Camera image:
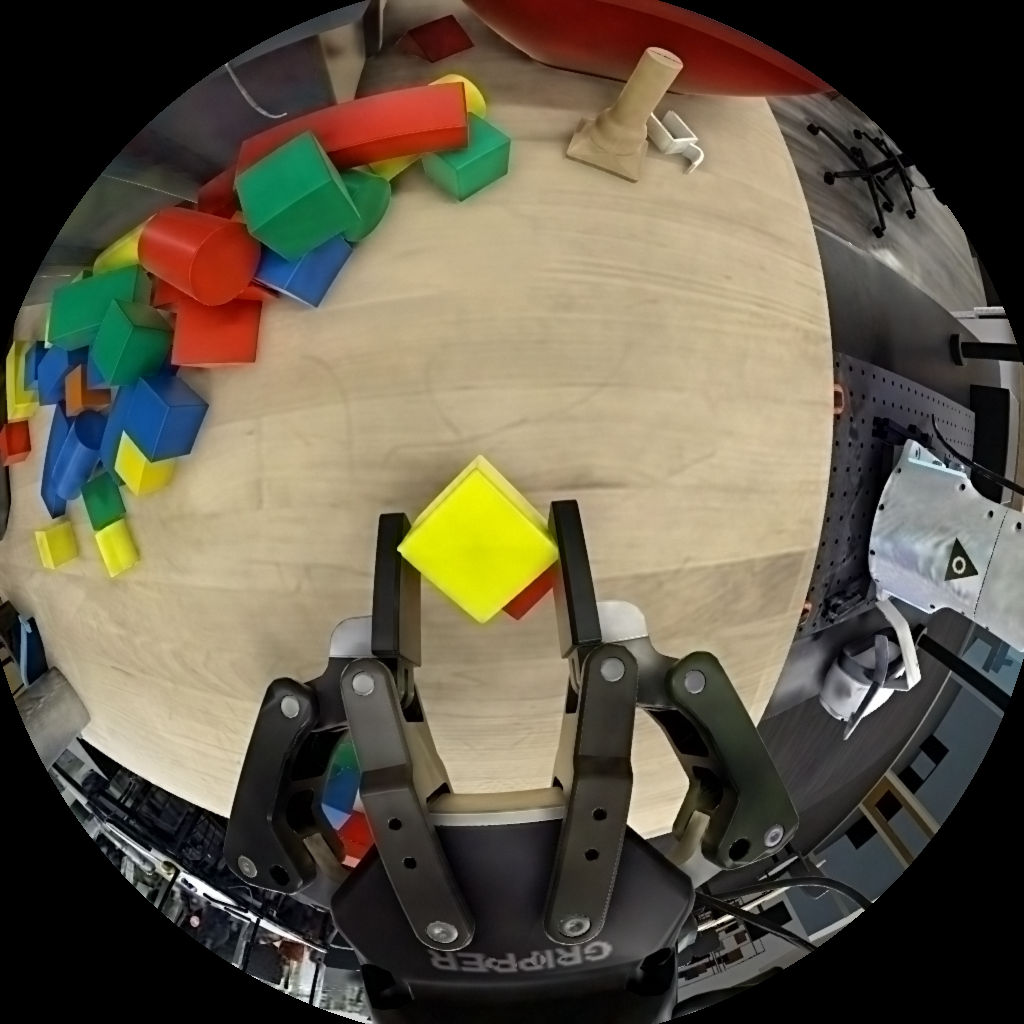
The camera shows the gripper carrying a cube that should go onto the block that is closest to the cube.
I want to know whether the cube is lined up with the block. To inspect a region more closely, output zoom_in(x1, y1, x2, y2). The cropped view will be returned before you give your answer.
zoom_in(260, 300, 610, 650)
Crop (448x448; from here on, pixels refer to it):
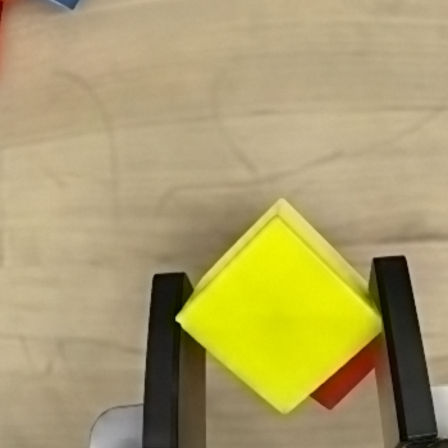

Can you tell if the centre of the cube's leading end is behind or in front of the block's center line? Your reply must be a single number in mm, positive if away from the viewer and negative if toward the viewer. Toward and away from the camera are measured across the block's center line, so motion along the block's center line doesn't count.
-21

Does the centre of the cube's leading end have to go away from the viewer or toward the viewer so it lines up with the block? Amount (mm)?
away, 21 mm

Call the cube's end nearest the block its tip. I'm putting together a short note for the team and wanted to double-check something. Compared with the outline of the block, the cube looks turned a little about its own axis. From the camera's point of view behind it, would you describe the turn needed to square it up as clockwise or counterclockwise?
Counterclockwise

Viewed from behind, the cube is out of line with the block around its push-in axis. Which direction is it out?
Clockwise

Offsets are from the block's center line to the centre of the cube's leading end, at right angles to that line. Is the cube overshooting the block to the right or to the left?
left

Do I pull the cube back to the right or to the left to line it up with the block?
right
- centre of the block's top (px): (325, 347)
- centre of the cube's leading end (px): (284, 280)
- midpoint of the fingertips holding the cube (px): (281, 282)
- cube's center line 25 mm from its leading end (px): (281, 316)
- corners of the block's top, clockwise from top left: (320, 273), (401, 341), (330, 412), (248, 352)
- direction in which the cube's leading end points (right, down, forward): [-0.05, -0.26, 0.96]
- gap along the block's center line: 5 mm
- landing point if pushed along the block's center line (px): (284, 274)
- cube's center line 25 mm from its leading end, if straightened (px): (282, 316)
